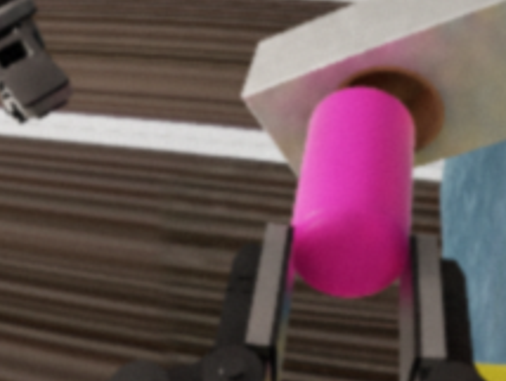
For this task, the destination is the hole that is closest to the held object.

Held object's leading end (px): (361, 131)
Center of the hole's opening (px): (386, 114)
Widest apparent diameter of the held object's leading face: 105 px
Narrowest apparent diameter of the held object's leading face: 86 px
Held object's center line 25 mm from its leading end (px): (357, 184)
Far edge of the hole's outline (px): (383, 154)
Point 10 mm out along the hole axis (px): (385, 134)
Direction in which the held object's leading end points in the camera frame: [0.13, -0.61, 0.78]
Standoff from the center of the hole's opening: 11 mm
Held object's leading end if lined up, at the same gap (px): (385, 137)
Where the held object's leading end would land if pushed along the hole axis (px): (363, 108)
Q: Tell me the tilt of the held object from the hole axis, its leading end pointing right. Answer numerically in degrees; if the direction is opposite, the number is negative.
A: -1
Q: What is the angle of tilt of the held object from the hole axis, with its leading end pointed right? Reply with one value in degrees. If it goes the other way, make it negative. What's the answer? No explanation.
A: -1
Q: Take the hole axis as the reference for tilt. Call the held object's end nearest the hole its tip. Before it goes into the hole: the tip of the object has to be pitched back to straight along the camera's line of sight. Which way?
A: Toward the lens
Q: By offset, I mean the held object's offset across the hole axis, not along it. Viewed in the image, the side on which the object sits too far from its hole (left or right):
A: Left
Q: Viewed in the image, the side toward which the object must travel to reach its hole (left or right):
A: Right
